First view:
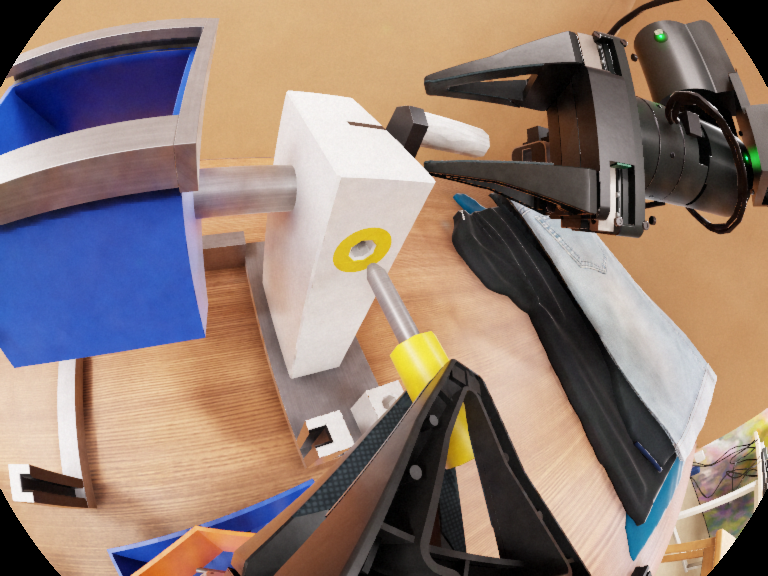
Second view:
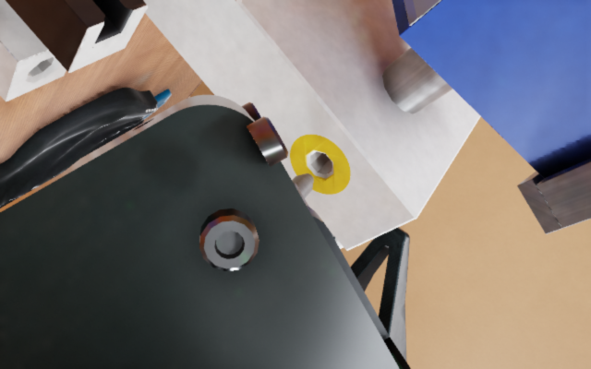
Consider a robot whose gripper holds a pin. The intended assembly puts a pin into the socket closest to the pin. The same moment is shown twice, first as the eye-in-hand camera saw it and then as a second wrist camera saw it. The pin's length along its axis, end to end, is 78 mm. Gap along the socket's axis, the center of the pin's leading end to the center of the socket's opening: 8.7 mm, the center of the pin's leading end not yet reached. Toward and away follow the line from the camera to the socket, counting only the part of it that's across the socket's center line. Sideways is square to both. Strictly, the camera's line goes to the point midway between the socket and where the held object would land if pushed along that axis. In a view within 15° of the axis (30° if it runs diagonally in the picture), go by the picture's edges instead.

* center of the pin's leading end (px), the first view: (371, 265)
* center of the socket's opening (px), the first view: (362, 251)
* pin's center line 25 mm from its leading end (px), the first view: (398, 317)
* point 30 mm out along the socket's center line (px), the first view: (395, 310)
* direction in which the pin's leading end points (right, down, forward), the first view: [-0.40, -0.77, 0.50]
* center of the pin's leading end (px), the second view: (309, 177)
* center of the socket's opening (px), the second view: (319, 165)
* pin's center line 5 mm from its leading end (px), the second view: (302, 185)
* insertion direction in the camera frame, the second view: [0.52, -0.52, 0.68]
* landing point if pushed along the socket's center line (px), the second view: (320, 166)
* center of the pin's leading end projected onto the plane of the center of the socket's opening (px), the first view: (362, 250)
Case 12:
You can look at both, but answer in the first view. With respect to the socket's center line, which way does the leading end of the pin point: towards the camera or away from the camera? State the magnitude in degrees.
2 degrees away
